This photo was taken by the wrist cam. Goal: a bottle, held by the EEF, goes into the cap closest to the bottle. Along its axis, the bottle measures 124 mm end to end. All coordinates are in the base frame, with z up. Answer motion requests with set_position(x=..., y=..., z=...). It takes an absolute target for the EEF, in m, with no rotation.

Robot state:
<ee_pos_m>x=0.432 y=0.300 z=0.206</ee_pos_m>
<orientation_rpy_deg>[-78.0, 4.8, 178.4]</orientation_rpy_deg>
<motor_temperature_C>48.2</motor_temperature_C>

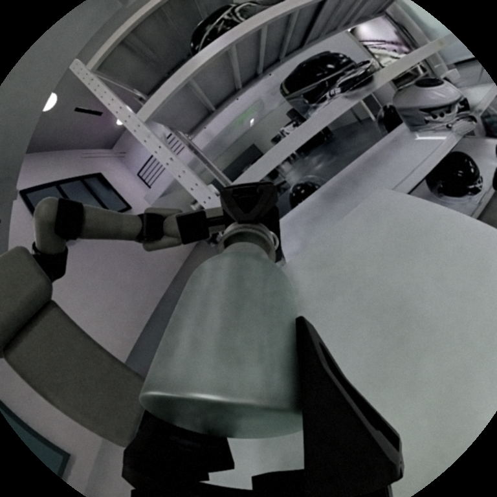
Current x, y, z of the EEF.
x=0.432 y=0.300 z=0.206
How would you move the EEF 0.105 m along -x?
set_position(x=0.327, y=0.300, z=0.206)
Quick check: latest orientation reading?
[-78.0, 4.8, 178.4]
